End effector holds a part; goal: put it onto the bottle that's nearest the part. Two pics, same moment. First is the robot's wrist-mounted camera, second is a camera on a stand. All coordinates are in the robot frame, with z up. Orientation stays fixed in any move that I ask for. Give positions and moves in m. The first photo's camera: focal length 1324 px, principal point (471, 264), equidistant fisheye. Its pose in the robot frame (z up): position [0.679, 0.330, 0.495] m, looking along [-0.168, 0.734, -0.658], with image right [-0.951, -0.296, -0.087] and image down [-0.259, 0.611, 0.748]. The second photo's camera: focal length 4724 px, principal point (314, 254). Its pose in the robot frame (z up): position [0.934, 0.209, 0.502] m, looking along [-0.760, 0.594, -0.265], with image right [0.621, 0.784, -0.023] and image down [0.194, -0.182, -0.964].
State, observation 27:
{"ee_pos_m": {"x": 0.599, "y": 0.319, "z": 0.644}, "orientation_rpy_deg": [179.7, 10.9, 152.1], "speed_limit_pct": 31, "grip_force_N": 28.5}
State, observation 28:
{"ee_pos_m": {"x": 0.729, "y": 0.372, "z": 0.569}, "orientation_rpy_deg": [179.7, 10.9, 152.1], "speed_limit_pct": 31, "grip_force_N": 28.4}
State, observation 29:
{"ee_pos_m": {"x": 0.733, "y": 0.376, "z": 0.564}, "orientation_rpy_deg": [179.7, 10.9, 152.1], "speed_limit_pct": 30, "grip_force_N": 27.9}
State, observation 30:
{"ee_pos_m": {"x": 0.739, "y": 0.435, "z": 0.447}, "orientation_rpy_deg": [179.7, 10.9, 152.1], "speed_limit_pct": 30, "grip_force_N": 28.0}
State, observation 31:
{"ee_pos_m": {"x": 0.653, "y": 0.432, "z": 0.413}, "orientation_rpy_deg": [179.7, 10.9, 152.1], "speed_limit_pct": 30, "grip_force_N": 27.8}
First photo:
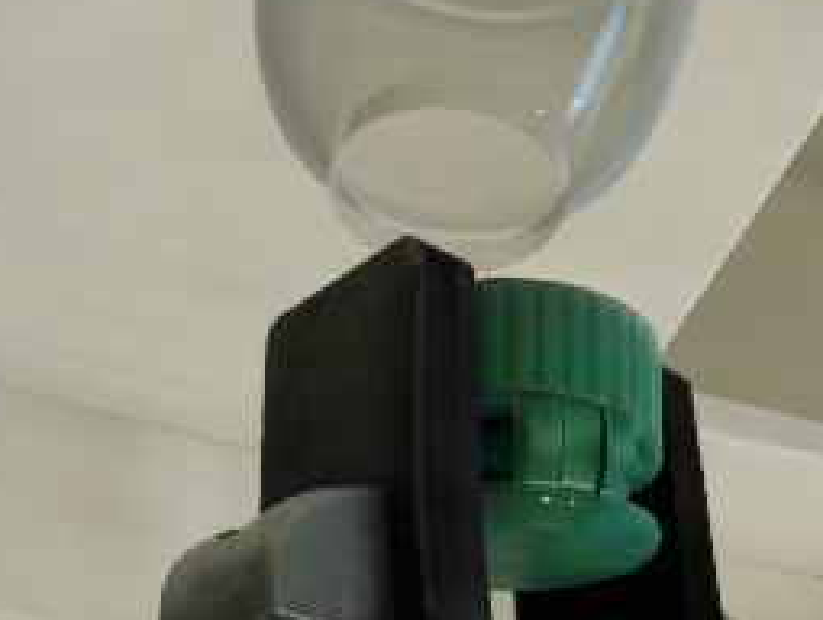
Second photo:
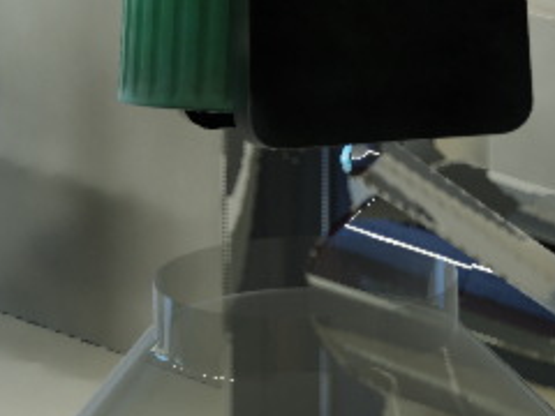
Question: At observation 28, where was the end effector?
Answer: {"x": 0.729, "y": 0.372, "z": 0.569}
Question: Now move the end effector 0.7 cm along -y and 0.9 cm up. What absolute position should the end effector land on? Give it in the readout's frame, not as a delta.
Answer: {"x": 0.653, "y": 0.425, "z": 0.422}
